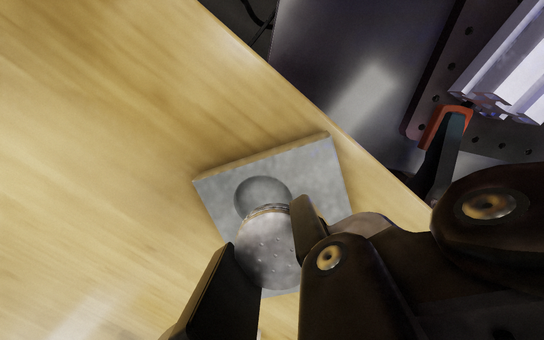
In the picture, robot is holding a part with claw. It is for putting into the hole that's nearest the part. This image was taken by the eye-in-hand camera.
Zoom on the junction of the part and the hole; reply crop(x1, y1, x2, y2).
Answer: crop(120, 90, 340, 310)
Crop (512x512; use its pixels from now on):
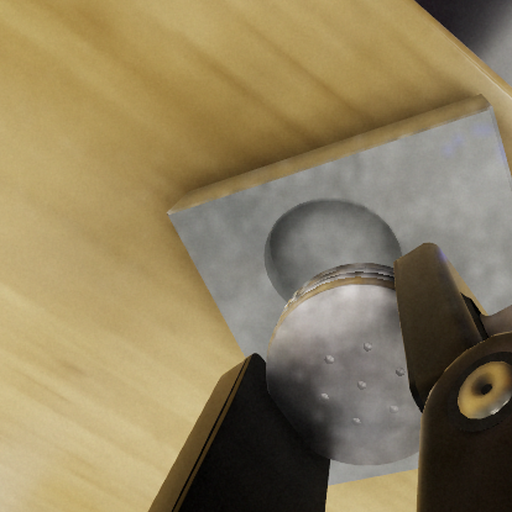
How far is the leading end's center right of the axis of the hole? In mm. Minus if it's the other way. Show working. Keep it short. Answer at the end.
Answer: Leading end at [364, 350], hole at [332, 262]
Gap along the axis ≈ 42.7 mm
Pushed straight in, it lands at [373, 233]
Its miss has a component of 36.0 px right
Scale that way ≈ 3.93 px/mm
Offset = 36.0 / 3.93 = 9.2 mm
Answer: 9.2
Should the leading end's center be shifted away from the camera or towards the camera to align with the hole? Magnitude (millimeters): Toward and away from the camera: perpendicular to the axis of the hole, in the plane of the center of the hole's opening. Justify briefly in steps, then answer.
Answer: Leading end at [364, 350], hole at [332, 262]
Gap along the axis ≈ 42.7 mm
Pushed straight in, it lands at [373, 233]
Its miss has a component of 34.7 px towards the camera
Scale that way ≈ 3.45 px/mm
Offset = 34.7 / 3.45 = 10.1 mm
Answer: away, 10.1 mm
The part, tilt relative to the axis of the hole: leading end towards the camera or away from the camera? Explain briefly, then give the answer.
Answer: If it were straight, the part would be seen about 41° from end-on
It's seen about 27° from end-on
Its rear end leans 41 - 27 = 14° towards the camera, so its leading end points away from the camera
Answer: away
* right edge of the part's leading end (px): [455, 365]
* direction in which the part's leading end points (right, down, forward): [0.06, -0.15, 0.99]
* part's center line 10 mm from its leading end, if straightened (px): [361, 395]
